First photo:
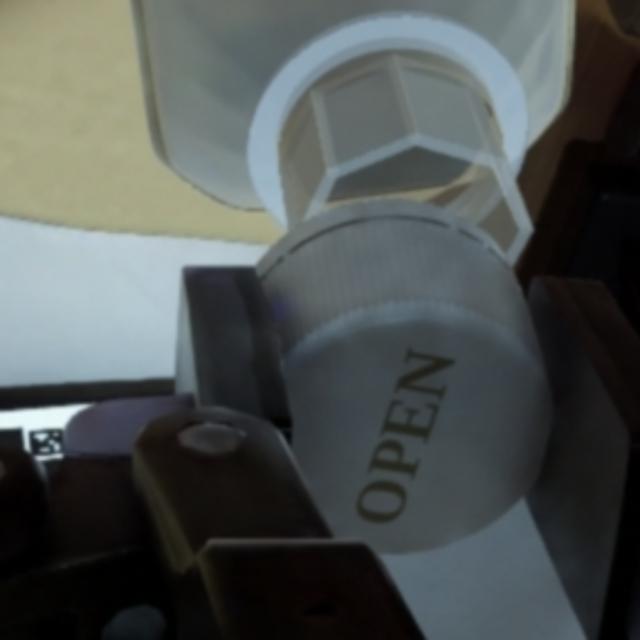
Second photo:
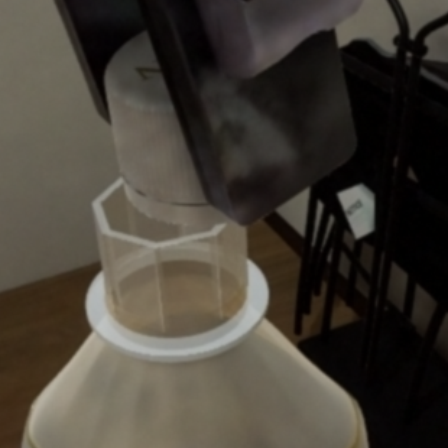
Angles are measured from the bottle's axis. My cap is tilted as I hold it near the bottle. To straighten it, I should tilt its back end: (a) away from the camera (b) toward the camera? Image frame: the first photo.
a
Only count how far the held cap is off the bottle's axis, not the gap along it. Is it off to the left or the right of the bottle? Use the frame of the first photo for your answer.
left
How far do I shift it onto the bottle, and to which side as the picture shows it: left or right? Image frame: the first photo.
6.0 mm to the right
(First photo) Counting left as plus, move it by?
-6.0 mm
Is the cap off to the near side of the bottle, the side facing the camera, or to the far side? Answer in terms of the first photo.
far
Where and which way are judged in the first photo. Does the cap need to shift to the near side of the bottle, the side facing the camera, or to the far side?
near
